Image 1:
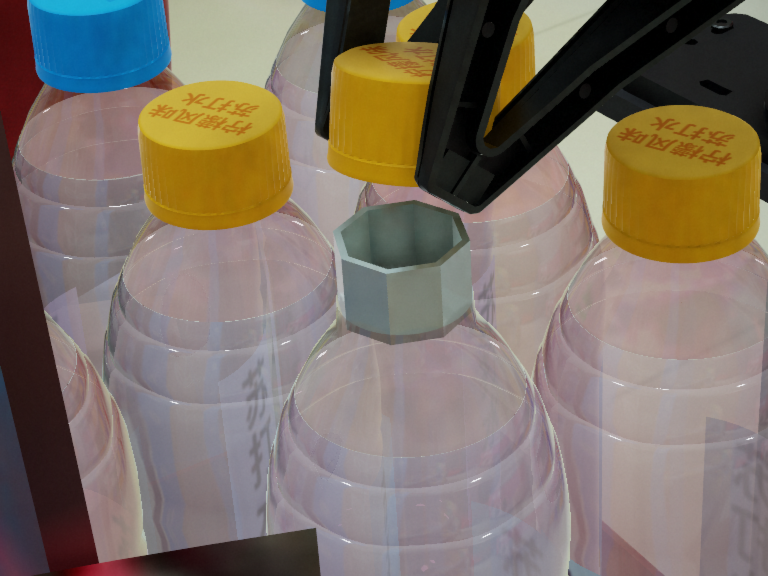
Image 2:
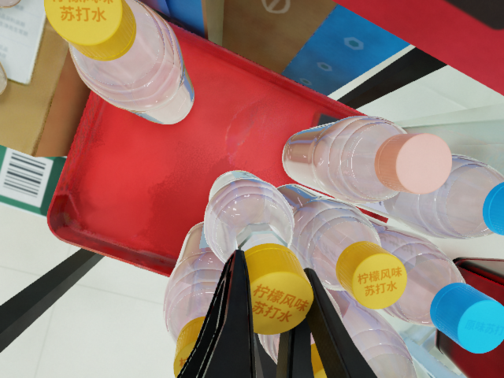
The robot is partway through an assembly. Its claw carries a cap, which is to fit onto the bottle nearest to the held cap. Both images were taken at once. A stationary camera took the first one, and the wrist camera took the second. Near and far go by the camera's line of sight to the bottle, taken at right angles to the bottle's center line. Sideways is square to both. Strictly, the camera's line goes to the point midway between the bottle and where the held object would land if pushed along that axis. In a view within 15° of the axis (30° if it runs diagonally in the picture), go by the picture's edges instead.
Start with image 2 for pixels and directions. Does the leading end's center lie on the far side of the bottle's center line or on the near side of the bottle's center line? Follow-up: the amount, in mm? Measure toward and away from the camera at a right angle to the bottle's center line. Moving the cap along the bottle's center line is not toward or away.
Far side, 3 mm
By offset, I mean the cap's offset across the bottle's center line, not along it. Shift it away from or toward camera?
Toward
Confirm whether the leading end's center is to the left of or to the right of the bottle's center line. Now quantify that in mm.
Left, 2 mm
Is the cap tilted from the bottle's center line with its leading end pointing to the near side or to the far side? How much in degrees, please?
Near side, 14.0°
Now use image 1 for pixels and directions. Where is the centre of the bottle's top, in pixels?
(400, 235)
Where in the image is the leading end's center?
(413, 161)
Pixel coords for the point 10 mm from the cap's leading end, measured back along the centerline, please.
(414, 108)
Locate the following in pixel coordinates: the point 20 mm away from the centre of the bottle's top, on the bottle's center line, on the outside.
(395, 141)
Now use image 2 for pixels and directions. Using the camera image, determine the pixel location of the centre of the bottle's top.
(263, 255)
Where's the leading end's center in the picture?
(265, 274)
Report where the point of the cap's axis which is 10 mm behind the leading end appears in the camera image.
(271, 290)
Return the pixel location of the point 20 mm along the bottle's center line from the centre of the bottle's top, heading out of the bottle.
(270, 272)
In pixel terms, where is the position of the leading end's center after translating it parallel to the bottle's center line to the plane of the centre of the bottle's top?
(260, 262)
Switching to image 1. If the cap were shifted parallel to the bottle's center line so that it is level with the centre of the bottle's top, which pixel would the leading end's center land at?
(416, 229)
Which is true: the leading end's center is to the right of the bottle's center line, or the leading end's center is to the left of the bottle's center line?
Right
